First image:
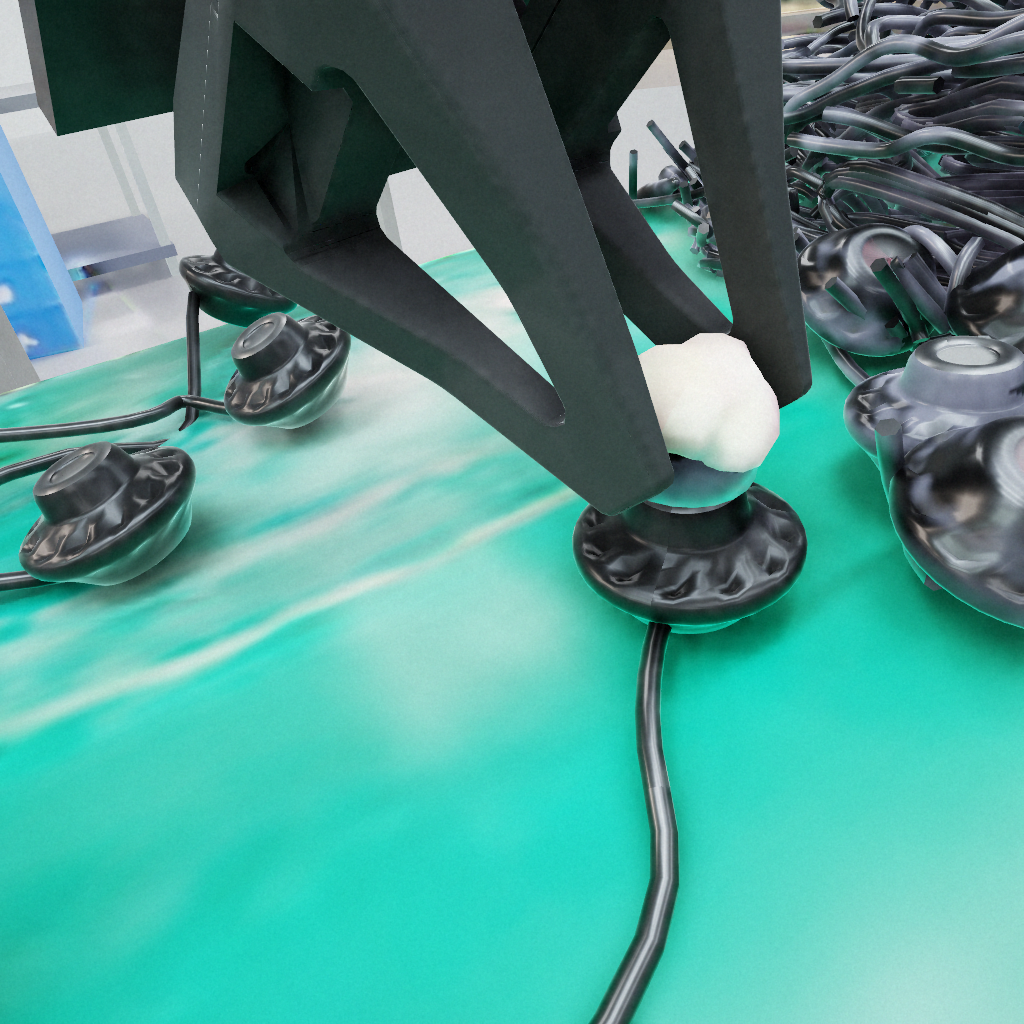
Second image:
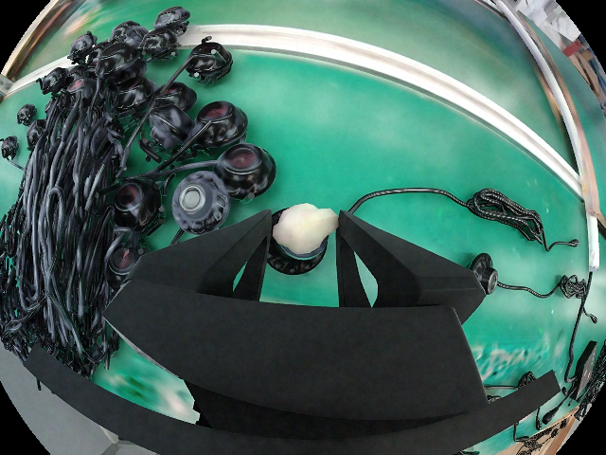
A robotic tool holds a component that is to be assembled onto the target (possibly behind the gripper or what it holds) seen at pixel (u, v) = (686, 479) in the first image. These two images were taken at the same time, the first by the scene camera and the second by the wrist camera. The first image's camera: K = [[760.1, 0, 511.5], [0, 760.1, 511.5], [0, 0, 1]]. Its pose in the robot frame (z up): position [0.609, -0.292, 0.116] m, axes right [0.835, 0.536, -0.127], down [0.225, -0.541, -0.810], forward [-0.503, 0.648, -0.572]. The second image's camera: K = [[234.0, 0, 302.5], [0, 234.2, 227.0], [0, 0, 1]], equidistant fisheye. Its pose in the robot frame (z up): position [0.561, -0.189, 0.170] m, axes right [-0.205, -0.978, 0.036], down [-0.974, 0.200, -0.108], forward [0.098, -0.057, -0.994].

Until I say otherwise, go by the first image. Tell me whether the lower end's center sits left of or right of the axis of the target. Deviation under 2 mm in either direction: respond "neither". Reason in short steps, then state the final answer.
Lower end at (676, 454), target at (686, 479)
Gap along the axis ≈ 8.2 mm
Pushed straight on, it lands at (677, 497)
Its miss has a component of 9.1 px left
Scale that way ≈ 6.13 px/mm
Offset = 9.1 / 6.13 = 1.5 mm
Answer: neither
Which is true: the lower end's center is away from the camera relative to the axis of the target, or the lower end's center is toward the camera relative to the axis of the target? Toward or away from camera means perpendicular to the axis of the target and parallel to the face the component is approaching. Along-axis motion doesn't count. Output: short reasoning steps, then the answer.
Lower end at (676, 454), target at (686, 479)
Gap along the axis ≈ 8.2 mm
Pushed straight on, it lands at (677, 497)
Its miss has a component of 17.4 px toward the camera
Scale that way ≈ 3.36 px/mm
Offset = 17.4 / 3.36 = 5.2 mm
Answer: toward
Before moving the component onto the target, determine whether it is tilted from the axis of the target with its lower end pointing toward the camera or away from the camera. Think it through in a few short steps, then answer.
If it were straight, the component would be seen about 58° from end-on
It's seen about 53° from end-on
Its tail end leans 58 - 53 = 5° toward the camera, so its lower end points away from the camera
Answer: away
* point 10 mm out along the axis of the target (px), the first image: (686, 428)
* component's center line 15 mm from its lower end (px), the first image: (692, 373)
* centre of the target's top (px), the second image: (293, 239)
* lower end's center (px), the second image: (303, 235)
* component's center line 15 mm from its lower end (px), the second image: (304, 227)
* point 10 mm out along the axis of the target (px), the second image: (293, 238)
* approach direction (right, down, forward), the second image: [-0.04, 0.11, 0.99]
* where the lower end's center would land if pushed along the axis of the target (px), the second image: (302, 236)
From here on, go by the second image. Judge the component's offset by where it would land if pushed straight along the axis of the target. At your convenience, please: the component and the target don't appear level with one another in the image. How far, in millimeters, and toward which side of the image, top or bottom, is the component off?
Toward the top, 1.7 mm
